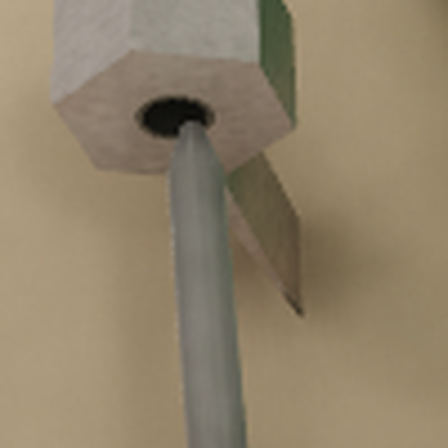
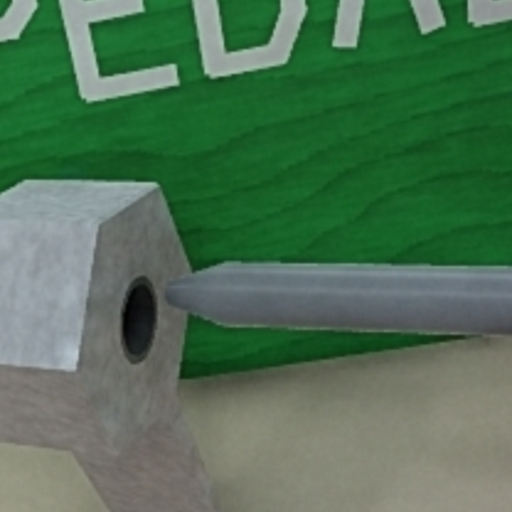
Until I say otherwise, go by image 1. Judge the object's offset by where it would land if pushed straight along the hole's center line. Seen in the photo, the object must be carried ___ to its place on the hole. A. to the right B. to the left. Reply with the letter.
B

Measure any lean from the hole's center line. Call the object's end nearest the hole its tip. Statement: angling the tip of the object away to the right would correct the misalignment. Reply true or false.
true

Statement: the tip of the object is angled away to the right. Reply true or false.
false

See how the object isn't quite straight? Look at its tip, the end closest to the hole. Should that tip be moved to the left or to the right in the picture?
Right

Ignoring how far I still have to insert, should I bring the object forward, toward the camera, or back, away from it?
I should bring it back.
